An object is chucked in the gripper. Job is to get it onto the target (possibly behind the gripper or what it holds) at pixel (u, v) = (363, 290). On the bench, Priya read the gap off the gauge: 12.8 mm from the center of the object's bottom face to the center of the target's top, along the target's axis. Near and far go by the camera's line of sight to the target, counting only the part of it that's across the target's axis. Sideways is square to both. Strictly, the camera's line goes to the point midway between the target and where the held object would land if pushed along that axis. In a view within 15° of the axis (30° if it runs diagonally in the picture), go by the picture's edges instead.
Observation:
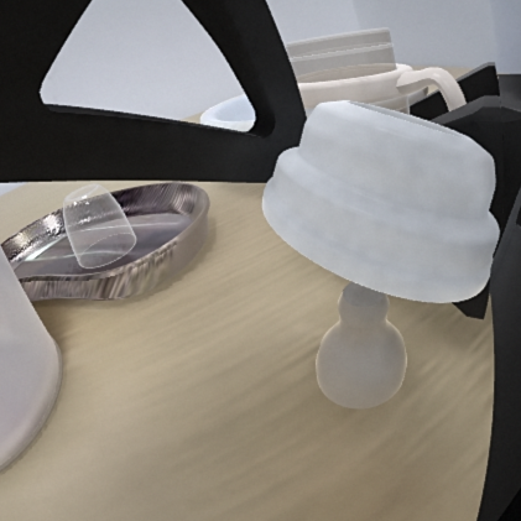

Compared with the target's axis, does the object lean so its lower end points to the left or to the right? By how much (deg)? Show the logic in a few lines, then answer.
Lower end at (378, 228)
20 mm back along its center line: (405, 136)
If it were straight, that would be at (371, 135)
The difference has a component of 34.1 px to the right
At about 4.99 px/mm, that's 34.1 / 4.99 = 6.8 mm
Its top leans asin(6.8 / 20) = 20° that way, so its lower end points to the left
Answer: left, 20°
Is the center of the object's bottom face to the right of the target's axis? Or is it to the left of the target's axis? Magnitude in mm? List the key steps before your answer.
Lower end at (378, 228), target at (363, 290)
Gap along the axis ≈ 12.8 mm
Pushed straight on, it lands at (379, 276)
Its miss has a component of 15.9 px to the right
Scale that way ≈ 4.26 px/mm
Offset = 15.9 / 4.26 = 3.7 mm
Answer: right, 3.7 mm
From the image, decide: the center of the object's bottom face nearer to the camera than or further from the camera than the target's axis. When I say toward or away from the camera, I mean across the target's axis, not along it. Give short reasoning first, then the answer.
Lower end at (378, 228), target at (363, 290)
Gap along the axis ≈ 12.8 mm
Pushed straight on, it lands at (379, 276)
Its miss has a component of 13.4 px further from the camera
Scale that way ≈ 2.81 px/mm
Offset = 13.4 / 2.81 = 4.8 mm
Answer: further
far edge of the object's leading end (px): (370, 190)
